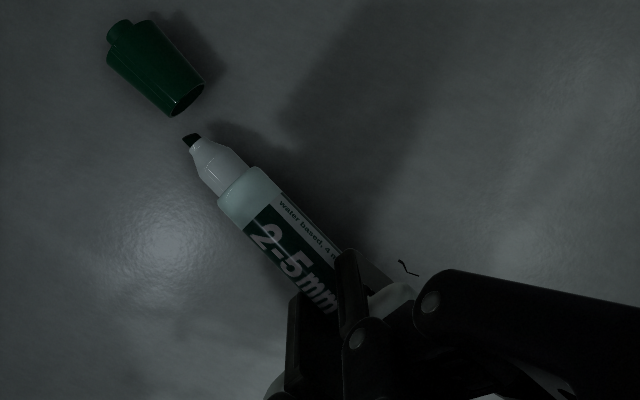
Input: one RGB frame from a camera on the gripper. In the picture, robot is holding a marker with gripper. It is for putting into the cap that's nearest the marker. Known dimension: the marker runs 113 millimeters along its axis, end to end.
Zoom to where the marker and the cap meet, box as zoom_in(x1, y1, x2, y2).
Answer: zoom_in(70, 10, 260, 200)
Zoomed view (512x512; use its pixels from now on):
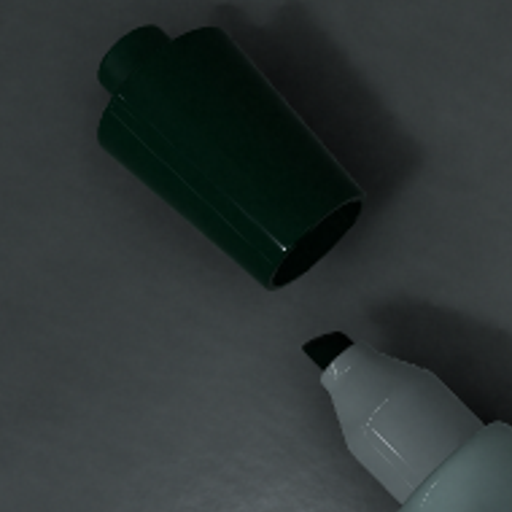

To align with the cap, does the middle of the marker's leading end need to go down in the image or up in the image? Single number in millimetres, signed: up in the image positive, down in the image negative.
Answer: 8

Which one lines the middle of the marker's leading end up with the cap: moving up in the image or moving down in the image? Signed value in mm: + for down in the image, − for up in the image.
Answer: -8

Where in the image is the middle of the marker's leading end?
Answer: [310, 336]

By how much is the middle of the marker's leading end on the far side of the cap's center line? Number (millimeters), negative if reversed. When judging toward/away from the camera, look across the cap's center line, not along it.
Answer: 3

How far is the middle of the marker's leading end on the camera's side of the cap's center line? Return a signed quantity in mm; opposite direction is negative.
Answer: -3

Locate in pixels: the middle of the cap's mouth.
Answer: [317, 243]

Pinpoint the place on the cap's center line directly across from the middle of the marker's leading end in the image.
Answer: [358, 284]

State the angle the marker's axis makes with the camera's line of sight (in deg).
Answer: 75.3°

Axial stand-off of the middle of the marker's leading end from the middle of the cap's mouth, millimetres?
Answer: 6 mm

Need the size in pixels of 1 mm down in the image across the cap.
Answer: 8.9

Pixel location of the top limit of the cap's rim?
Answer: [361, 201]

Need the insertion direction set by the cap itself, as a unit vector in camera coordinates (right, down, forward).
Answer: [-0.70, -0.71, -0.12]

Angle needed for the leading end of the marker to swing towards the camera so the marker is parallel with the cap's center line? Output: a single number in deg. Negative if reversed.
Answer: 5.0

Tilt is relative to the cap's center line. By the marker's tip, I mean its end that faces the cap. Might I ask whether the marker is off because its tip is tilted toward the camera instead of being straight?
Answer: No

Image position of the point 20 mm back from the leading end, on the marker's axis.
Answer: [433, 462]
